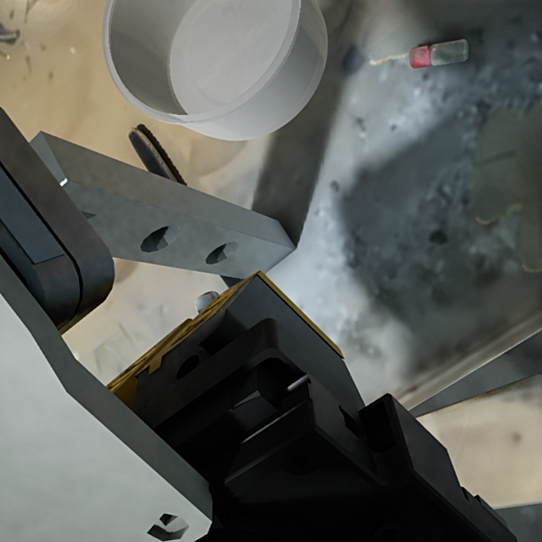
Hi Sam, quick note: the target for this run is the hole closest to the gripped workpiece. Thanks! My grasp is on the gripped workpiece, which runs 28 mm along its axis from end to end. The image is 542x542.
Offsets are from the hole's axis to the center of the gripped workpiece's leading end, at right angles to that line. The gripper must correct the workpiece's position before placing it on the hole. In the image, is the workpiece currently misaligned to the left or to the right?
To the right

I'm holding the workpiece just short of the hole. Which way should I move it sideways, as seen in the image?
Left.

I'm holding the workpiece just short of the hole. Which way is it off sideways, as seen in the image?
Right.
